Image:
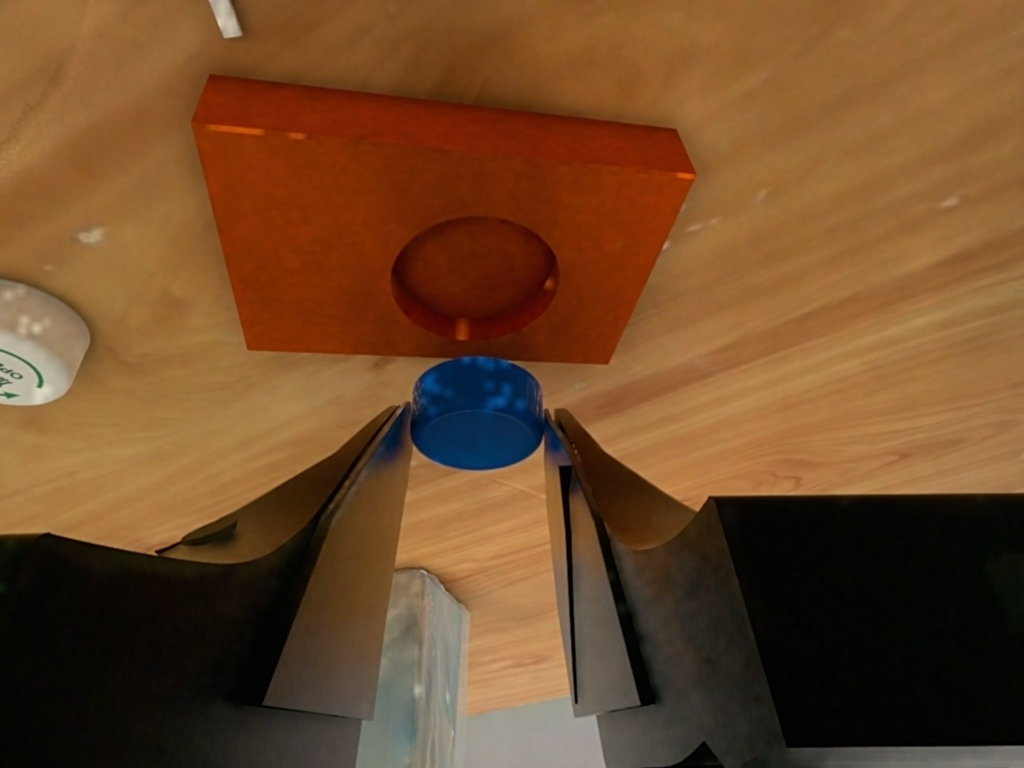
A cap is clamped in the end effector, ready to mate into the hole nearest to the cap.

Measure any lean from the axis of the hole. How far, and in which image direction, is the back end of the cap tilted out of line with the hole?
4° to the left

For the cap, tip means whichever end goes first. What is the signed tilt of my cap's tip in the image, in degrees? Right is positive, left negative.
4°

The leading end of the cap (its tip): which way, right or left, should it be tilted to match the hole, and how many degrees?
Left, 4°

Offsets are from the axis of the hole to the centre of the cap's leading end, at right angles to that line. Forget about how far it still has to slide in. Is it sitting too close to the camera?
No

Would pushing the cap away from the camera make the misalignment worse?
Yes

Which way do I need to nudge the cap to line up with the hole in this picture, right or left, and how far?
Right, 1.4 mm

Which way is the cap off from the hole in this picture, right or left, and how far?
Left, 1.4 mm

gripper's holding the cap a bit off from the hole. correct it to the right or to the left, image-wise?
to the right
